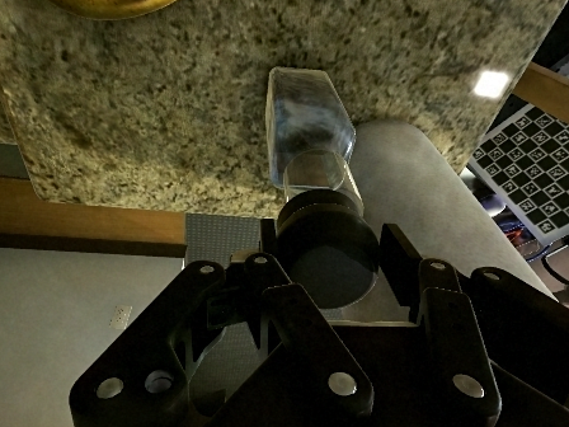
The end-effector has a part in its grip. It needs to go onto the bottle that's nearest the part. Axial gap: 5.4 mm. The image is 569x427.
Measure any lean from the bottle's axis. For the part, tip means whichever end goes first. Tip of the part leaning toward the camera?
No
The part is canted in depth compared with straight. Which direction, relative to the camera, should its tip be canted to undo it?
Toward the camera
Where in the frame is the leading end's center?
(318, 225)
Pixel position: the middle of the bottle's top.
(326, 217)
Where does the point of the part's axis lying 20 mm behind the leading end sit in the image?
(323, 247)
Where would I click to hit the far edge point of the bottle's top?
(331, 241)
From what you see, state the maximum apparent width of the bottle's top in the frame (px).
75
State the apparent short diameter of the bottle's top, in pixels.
53
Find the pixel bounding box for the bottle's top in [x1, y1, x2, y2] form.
[289, 188, 363, 242]
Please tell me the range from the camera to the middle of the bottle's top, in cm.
19.7 cm
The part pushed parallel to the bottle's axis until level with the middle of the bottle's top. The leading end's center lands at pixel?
(316, 218)
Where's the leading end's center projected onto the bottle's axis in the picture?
(327, 224)
